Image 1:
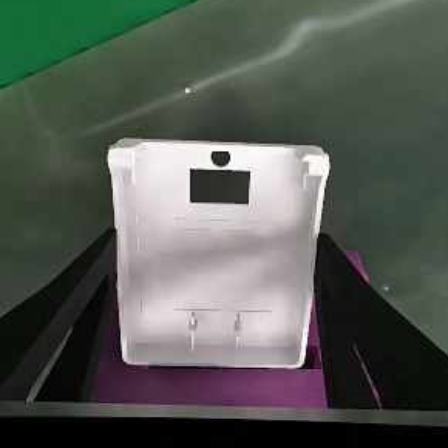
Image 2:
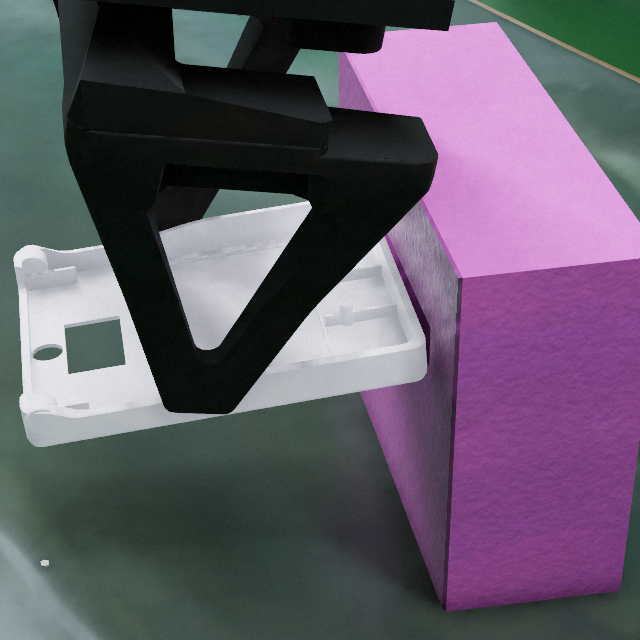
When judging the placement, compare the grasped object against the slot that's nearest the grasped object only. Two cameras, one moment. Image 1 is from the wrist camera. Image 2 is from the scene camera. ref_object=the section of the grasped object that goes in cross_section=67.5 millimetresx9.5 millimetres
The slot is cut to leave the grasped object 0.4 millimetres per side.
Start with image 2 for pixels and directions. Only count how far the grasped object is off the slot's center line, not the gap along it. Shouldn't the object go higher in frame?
Yes

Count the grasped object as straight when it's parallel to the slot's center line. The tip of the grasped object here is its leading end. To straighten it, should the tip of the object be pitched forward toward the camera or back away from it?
The tip should be pitched back away from the camera.

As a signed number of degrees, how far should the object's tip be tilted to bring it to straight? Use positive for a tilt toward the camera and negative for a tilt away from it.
-3°

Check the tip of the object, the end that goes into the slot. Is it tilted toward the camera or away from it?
Toward the camera

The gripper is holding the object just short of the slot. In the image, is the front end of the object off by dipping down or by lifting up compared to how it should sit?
up

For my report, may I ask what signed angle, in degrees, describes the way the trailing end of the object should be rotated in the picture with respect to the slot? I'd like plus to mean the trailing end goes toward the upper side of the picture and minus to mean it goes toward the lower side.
+3°

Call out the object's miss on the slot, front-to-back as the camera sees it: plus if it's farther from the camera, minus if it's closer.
-6.2 mm

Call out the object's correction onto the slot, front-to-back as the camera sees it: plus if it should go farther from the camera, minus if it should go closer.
+6.2 mm

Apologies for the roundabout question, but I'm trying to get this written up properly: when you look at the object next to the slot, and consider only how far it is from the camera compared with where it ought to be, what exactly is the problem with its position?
It's too close to the camera
